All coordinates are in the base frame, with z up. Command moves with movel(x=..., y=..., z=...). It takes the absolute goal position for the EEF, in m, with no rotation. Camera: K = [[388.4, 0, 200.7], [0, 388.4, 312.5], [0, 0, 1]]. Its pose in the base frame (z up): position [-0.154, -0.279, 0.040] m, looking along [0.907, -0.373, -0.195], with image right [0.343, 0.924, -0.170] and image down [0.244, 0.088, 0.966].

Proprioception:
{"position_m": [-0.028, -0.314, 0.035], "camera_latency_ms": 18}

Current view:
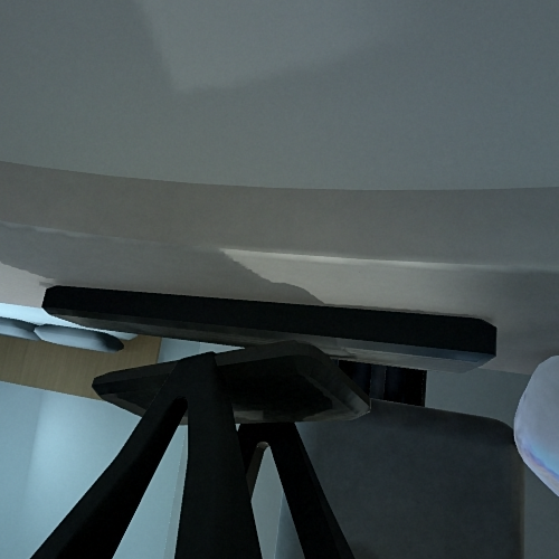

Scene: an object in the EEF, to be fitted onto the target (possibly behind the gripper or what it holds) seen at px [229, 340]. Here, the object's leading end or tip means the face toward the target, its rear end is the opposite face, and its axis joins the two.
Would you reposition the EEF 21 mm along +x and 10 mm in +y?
movel(x=-0.007, y=-0.304, z=0.035)
